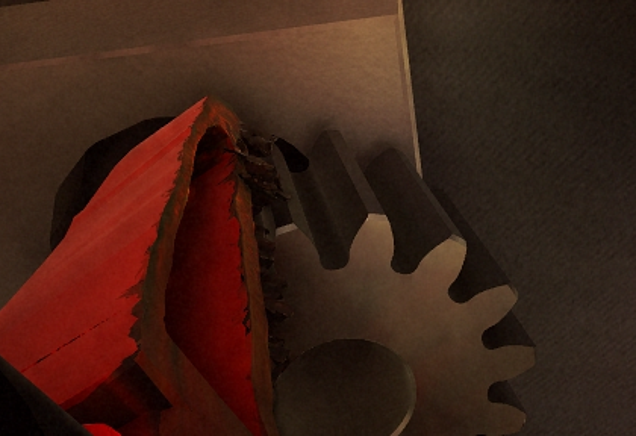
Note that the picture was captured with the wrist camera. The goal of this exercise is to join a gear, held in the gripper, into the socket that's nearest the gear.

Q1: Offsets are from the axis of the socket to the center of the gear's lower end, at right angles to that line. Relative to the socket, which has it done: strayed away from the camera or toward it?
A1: toward
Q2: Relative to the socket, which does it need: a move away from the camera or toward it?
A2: away
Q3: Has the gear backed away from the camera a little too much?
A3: No
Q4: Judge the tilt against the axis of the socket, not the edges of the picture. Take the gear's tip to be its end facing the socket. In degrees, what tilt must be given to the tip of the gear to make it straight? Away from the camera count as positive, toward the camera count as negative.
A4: -9.6°
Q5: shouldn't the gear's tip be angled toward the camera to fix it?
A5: yes
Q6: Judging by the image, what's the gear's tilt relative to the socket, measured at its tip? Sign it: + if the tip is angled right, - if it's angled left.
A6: -11.1°
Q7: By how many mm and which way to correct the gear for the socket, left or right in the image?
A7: 14.1 mm left
